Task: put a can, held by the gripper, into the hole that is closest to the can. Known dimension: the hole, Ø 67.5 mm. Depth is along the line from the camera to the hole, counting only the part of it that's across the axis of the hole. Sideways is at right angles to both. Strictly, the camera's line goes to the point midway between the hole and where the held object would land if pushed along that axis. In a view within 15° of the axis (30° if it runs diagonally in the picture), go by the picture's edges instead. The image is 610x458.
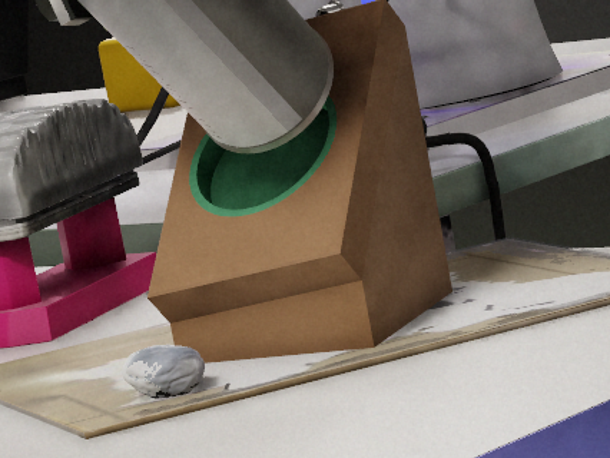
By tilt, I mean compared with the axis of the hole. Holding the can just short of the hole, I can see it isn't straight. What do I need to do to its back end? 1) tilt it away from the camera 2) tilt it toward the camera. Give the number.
1
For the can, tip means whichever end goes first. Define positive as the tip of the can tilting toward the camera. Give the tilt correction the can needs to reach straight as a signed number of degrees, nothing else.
10
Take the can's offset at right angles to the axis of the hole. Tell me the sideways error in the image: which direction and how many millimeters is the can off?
Right, 18.3 mm
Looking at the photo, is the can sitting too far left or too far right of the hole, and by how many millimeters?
Too far right, 18.3 mm
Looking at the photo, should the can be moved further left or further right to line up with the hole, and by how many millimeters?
Further left, 18.3 mm
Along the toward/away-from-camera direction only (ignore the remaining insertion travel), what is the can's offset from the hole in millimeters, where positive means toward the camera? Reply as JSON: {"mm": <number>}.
{"mm": -10.5}
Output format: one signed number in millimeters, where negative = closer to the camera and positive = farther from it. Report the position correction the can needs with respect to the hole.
-10.5
